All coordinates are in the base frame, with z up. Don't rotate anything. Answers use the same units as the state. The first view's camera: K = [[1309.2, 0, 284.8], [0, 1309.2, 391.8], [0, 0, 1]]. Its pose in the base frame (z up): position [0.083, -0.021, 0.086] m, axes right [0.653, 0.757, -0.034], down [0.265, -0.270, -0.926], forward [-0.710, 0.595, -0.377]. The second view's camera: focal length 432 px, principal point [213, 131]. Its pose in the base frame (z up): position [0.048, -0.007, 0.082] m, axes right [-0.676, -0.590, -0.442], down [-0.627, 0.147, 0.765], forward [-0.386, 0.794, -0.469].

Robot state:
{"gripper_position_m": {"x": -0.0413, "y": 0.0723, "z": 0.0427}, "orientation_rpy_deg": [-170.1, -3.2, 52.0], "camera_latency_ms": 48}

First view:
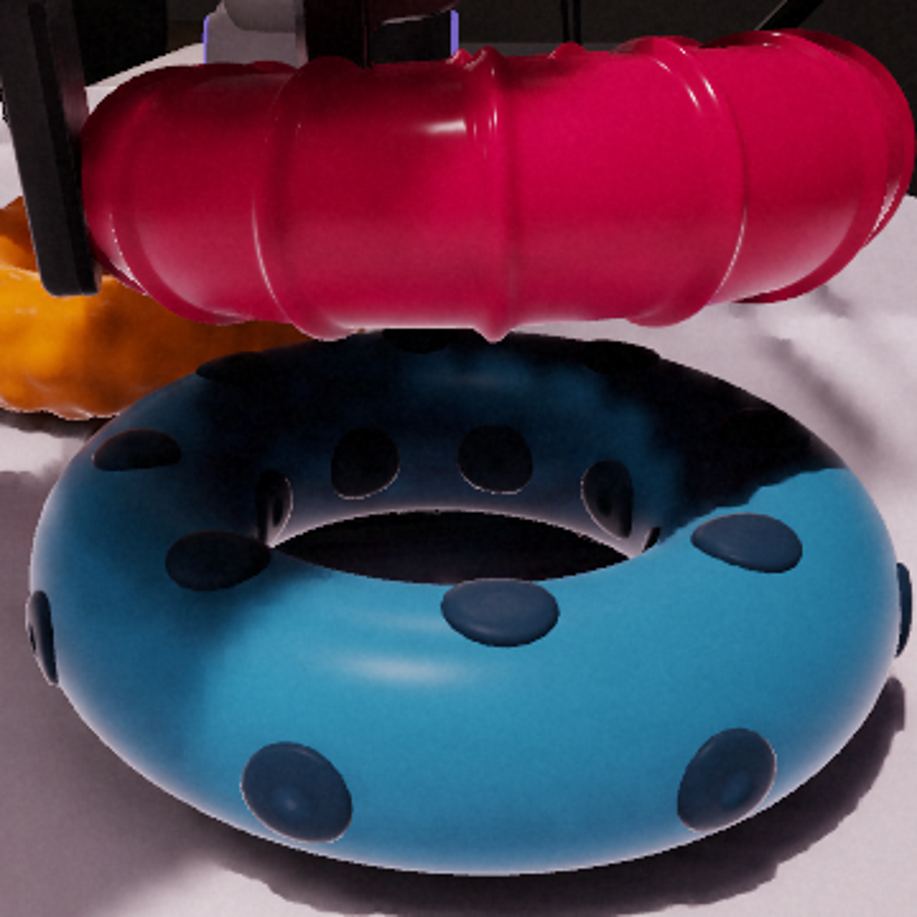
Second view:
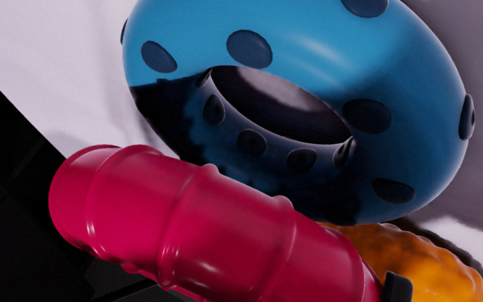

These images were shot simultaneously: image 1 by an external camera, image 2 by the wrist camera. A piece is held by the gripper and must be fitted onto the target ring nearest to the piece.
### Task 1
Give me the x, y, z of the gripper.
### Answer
{"x": -0.0413, "y": 0.0723, "z": 0.0427}
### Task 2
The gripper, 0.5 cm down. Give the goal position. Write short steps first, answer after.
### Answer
Now at {"x": -0.0413, "y": 0.0723, "z": 0.0427}
Move by {"x": 0.0000, "y": 0.0000, "z": -0.0050}
x: -0.0413 + 0.0000 = -0.0413
y: 0.0723 + 0.0000 = 0.0723
z: 0.0427 - 0.0050 = 0.0377
=> {"x": -0.0413, "y": 0.0723, "z": 0.0377}
